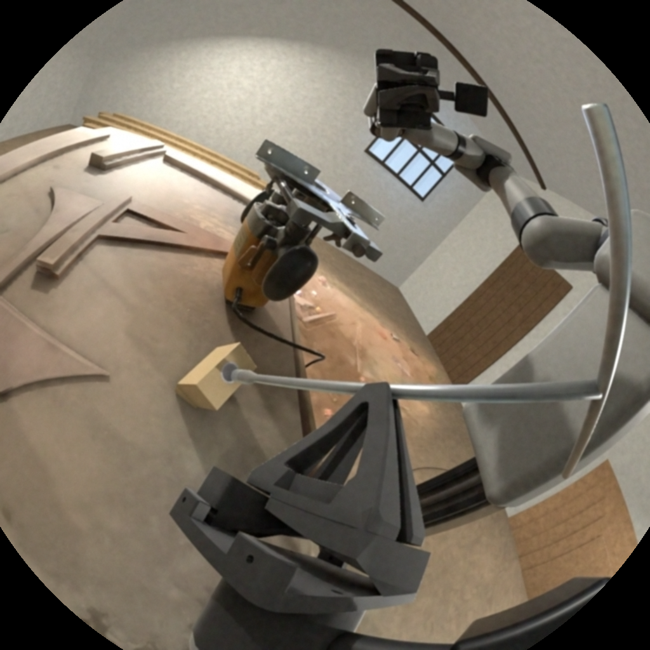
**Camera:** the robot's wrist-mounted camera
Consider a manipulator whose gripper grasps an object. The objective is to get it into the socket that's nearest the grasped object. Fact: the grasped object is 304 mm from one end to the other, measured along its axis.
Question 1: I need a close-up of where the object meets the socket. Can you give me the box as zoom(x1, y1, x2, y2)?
zoom(200, 330, 300, 430)
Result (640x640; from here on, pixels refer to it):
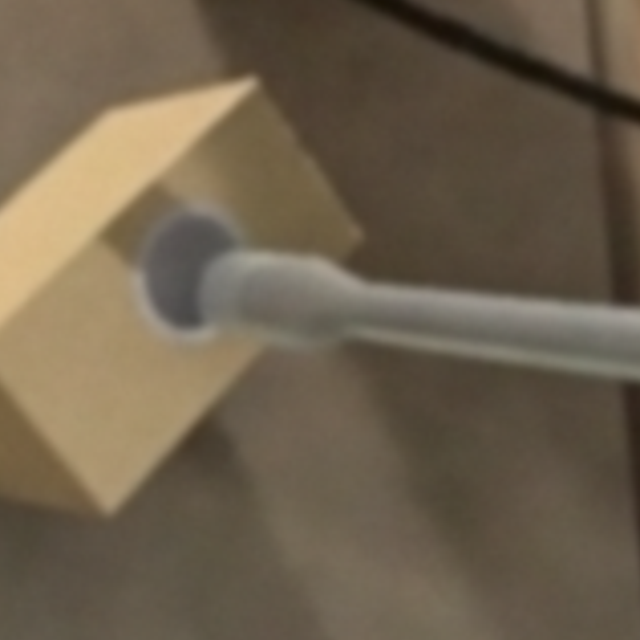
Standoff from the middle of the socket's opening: 2 mm
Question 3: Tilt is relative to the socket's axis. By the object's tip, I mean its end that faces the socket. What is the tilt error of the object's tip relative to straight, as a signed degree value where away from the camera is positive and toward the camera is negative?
+9°
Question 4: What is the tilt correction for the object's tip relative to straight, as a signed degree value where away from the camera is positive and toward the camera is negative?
-9°
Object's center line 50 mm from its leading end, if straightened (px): [409, 283]
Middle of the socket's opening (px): [193, 272]
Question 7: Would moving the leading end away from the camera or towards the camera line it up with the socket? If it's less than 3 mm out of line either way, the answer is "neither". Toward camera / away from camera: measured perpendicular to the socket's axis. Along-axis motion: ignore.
Towards
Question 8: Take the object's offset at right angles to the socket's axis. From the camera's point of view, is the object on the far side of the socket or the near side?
The far side
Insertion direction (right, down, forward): [-0.78, 0.17, 0.60]
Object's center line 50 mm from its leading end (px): [369, 304]
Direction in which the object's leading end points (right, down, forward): [-0.68, 0.13, 0.72]
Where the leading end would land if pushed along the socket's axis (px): [226, 293]
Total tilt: 9 deg
